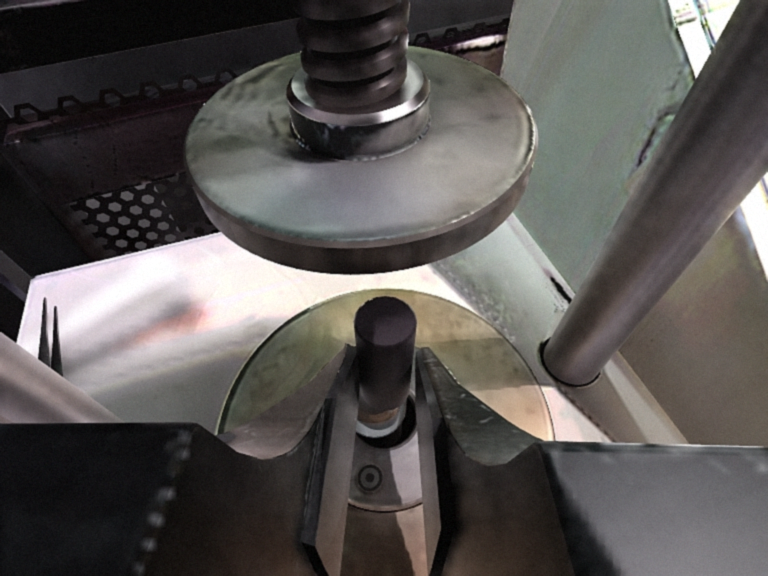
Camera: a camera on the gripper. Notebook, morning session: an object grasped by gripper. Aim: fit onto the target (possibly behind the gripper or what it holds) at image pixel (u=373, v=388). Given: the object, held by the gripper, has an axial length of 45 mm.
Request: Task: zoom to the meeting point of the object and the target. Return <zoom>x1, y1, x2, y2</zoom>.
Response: <zoom>310, 310, 480, 480</zoom>
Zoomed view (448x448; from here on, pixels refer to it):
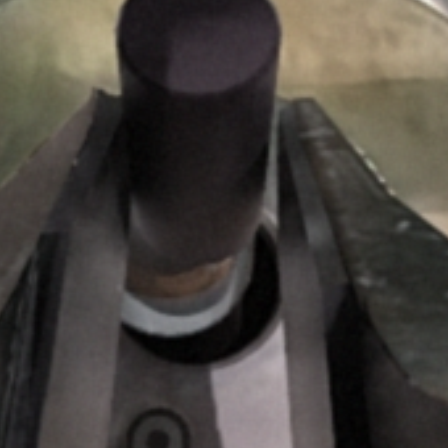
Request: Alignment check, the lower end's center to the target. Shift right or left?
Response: left
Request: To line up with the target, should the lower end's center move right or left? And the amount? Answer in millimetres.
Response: left, 4.4 mm
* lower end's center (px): (198, 205)
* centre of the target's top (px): (166, 207)
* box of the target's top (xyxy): [80, 130, 253, 292]
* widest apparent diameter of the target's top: 175 px
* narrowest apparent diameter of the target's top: 162 px
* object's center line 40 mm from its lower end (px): (198, 50)
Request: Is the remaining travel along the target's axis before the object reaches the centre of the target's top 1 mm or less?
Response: yes
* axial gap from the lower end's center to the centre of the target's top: 0.6 mm
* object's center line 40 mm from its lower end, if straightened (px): (190, 50)
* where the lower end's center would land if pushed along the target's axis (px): (198, 206)
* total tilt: 1.3°
